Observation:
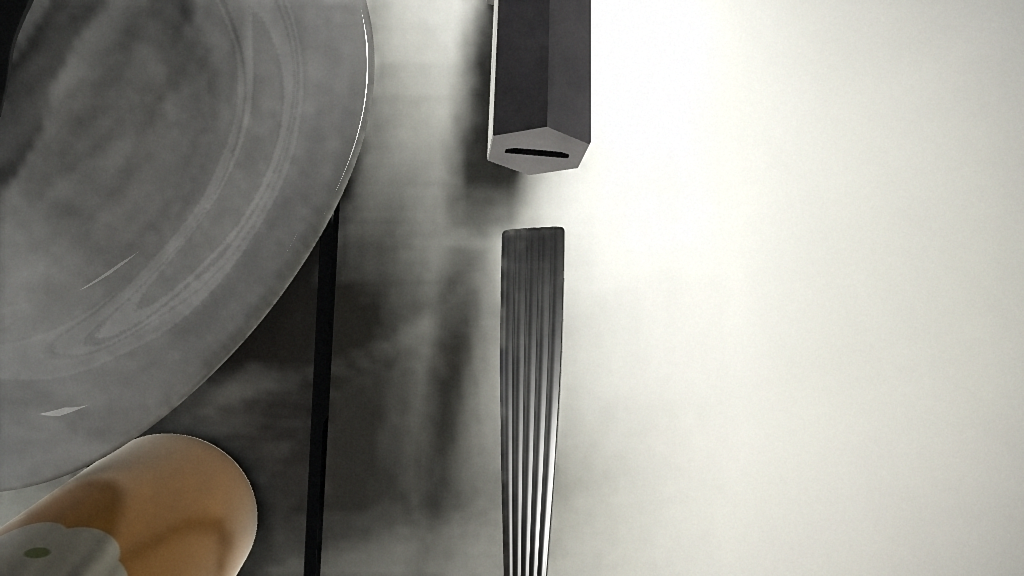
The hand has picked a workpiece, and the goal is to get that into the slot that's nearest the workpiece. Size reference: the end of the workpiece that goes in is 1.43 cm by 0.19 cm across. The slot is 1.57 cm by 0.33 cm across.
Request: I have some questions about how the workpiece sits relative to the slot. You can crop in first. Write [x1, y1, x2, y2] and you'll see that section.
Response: [300, 20, 800, 520]
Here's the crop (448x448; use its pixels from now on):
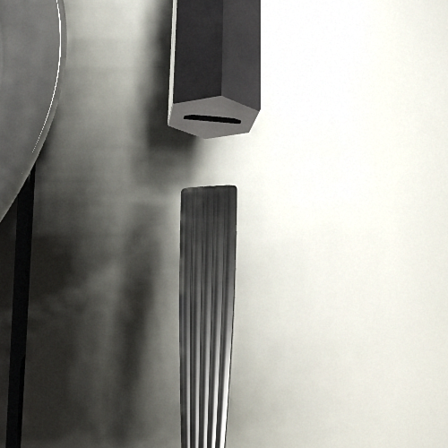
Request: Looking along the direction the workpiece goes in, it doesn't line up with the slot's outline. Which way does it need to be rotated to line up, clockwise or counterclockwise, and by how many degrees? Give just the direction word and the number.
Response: clockwise 19
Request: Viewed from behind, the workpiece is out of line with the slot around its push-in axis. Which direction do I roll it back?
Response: Clockwise
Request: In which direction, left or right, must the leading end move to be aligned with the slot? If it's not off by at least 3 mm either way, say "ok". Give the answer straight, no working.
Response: ok
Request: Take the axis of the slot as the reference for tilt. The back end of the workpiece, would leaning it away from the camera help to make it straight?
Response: Yes
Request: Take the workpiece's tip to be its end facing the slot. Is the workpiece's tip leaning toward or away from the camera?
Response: It's leaning away from the camera.
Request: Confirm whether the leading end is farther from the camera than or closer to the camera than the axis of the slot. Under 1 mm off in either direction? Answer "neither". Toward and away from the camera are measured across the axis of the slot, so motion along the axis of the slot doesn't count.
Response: closer
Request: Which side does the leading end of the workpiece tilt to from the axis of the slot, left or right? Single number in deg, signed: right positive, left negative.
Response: 0
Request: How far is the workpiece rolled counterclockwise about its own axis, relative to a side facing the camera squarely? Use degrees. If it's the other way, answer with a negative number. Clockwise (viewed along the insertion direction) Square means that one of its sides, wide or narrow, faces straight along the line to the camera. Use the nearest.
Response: 11
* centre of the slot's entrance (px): (212, 118)
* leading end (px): (209, 186)
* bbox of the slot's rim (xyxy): [183, 114, 241, 123]
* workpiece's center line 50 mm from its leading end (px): (205, 390)
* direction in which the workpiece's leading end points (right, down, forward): [0.03, -0.95, 0.31]
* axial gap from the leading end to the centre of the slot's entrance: 22 mm
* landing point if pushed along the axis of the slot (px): (210, 107)
